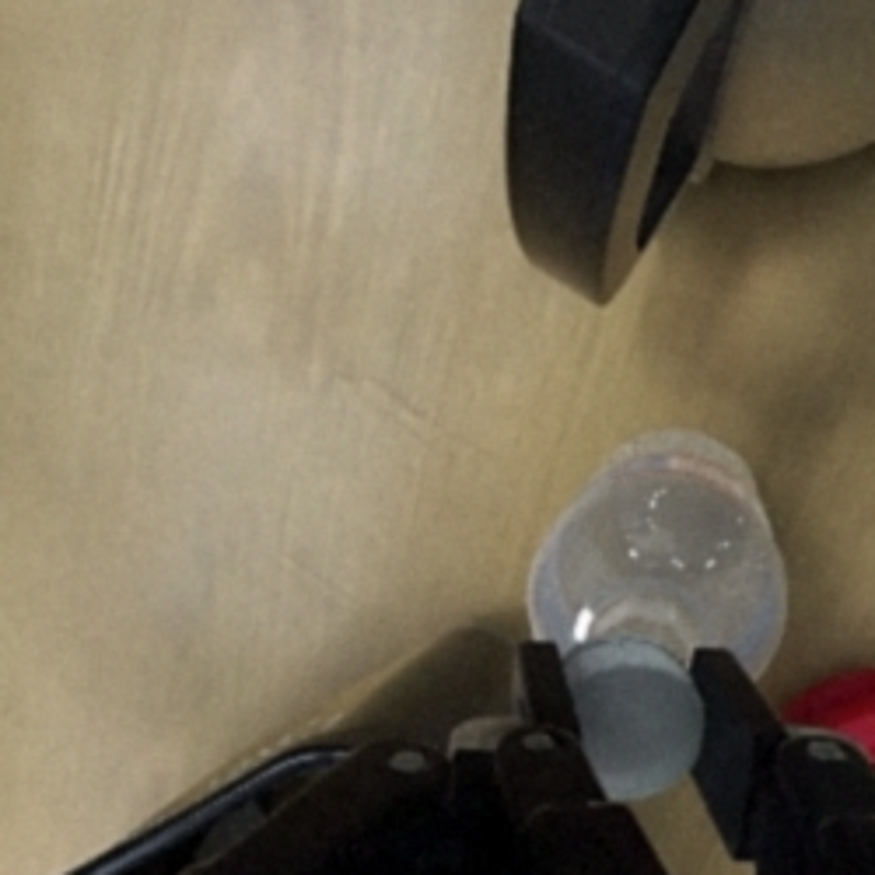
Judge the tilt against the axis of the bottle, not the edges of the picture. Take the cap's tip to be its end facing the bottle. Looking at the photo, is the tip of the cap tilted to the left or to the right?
To the left.
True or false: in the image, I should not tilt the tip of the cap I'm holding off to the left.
True
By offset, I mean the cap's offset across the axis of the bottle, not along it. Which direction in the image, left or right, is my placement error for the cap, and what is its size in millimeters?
Left, 2.6 mm
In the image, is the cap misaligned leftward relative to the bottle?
Yes
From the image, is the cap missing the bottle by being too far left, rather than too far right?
Yes
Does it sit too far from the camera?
Yes.
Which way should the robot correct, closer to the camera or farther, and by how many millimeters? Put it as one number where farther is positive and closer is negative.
-2.0 mm
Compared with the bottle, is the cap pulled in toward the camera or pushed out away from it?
Pushed out
